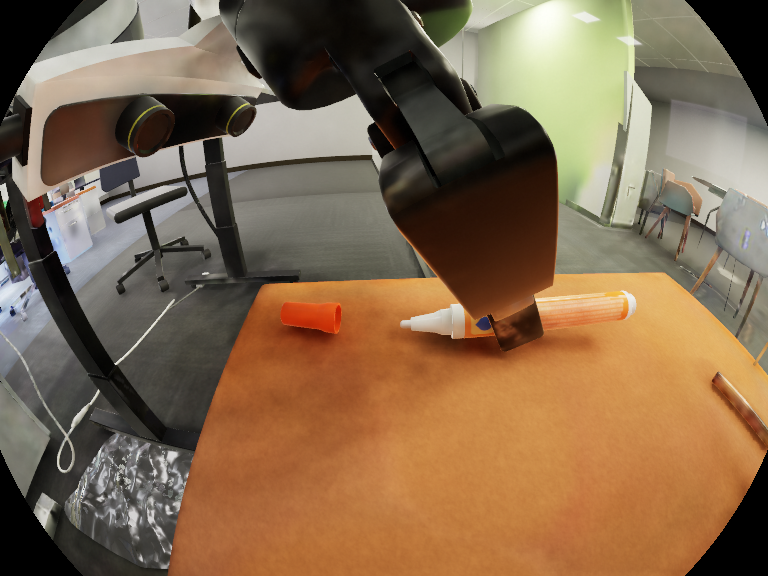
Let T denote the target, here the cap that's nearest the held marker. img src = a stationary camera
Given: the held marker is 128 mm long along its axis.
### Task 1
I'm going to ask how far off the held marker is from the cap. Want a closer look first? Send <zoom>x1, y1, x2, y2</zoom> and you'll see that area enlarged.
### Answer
<zoom>260, 200, 440, 380</zoom>
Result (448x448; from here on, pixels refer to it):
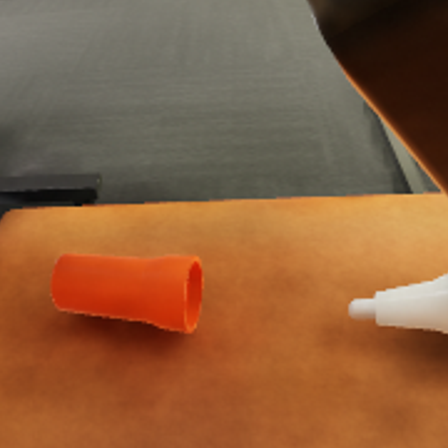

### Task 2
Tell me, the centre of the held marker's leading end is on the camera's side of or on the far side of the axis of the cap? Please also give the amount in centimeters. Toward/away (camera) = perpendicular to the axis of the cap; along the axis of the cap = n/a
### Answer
Far side, 0.17 cm

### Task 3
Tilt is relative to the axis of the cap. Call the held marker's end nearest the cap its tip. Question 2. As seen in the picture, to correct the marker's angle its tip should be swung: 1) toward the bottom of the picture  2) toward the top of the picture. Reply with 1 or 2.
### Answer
2

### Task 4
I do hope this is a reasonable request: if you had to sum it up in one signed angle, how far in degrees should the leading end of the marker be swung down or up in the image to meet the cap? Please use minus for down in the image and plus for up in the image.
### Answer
+7°

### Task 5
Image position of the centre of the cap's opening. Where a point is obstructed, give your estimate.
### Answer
(193, 294)

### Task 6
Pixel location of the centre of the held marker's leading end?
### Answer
(349, 310)

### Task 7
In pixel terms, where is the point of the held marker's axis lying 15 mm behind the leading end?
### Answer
(429, 305)

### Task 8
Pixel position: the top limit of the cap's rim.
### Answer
(196, 261)

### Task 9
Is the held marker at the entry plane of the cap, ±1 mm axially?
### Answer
No

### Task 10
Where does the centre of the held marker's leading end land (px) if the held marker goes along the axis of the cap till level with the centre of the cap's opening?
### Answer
(195, 297)
